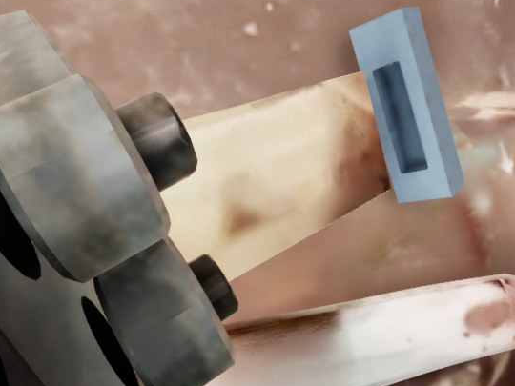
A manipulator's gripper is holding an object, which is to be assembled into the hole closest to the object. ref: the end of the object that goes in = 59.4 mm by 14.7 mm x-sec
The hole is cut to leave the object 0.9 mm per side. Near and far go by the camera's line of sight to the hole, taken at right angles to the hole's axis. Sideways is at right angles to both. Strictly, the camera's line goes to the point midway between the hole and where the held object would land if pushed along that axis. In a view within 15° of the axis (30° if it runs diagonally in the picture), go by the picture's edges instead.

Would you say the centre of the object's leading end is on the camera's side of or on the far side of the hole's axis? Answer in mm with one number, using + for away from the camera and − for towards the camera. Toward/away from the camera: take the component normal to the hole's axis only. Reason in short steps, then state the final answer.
Leading end at (367, 132), hole at (400, 119)
Gap along the axis ≈ 36.0 mm
Pushed straight in, it lands at (396, 118)
Its miss has a component of 3.0 px away from the camera
Scale that way ≈ 1.74 px/mm
Offset = 3.0 / 1.74 = 1.7 mm
Answer: 1.7
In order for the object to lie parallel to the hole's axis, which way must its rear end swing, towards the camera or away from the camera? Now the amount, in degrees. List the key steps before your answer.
If it were straight, the object would be seen about 28° from end-on
It's seen about 36° from end-on
Its rear end leans 36 - 28 = 8° away from the camera, so its leading end points towards the camera
Answer: 8° towards
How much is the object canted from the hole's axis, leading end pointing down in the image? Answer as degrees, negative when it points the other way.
4
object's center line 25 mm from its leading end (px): (336, 144)
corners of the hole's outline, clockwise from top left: (371, 69), (399, 60), (429, 169), (401, 174)
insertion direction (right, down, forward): [0.61, -0.31, 0.73]
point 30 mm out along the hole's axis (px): (377, 131)
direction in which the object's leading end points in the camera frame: [0.72, -0.29, 0.63]
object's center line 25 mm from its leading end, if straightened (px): (343, 145)
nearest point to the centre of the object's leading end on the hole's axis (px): (372, 134)
